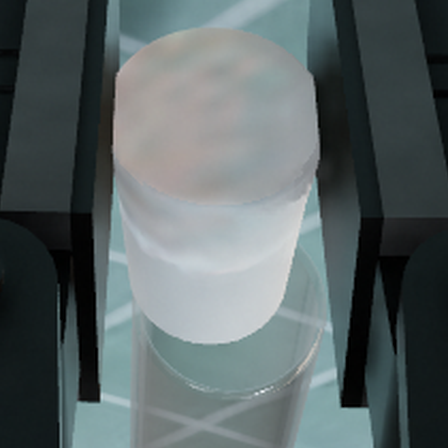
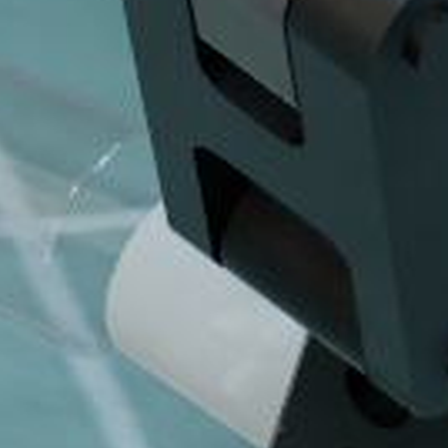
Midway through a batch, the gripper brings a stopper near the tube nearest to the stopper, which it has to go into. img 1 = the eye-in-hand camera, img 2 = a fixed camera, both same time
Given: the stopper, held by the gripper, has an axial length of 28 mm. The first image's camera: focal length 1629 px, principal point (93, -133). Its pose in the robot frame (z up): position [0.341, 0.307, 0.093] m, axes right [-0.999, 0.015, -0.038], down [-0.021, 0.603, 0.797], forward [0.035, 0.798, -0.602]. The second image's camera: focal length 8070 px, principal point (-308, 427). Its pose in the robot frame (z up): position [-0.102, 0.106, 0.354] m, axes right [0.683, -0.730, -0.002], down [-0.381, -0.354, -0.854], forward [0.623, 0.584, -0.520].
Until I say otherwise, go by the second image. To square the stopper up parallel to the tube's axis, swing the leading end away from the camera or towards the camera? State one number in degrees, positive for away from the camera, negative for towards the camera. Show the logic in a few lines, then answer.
Leading end at (165, 263)
10 mm back along its center line: (260, 319)
If it were straight, that would be at (260, 305)
The difference has a component of 6.1 px away from the camera
At about 6.71 px/mm, that's 6.1 / 6.71 = 0.9 mm
Its back end leans asin(0.9 / 10) = 5° that way, so its leading end points towards the camera
=> 5
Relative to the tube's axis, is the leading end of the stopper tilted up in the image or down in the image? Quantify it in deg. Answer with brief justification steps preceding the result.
Leading end at (165, 263)
10 mm back along its center line: (260, 319)
If it were straight, that would be at (260, 305)
The difference has a component of 12.2 px down in the image
At about 12.5 px/mm, that's 12.2 / 12.5 = 1.0 mm
Its back end leans asin(1.0 / 10) = 6° that way, so its leading end points up in the image
=> up, 6°
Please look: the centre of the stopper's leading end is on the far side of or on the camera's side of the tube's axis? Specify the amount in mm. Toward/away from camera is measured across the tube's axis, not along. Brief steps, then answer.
The second image: leading end at (165, 263), tube at (127, 245)
The first image: leading end at (207, 275), tube at (229, 301)
Let g be the gap along the axis, d the offset away from the second image's camera, and s the offset downward in the second image
s ≈ 0.1 mm
In the second image it looks 3.4 mm out along the axis: 0.83 g + 0.55 d = 3.4
In the first image it looks -2.5 mm across the axis (right is positive): -0.87 d + 0.49 s = -2.5
Solving: g = 2.2 mm, d = 2.9 mm
=> far side, 2.9 mm
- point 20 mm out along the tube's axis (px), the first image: (240, 216)
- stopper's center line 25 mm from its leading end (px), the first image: (214, 130)
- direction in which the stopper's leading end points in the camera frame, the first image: [0.02, 0.70, 0.71]
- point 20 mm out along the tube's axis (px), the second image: (319, 331)
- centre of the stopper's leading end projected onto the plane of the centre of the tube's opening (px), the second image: (144, 253)
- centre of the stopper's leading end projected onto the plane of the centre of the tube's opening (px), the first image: (206, 284)
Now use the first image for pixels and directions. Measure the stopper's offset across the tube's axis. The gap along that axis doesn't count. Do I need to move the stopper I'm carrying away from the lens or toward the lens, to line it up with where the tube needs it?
I need to move it toward the lens.
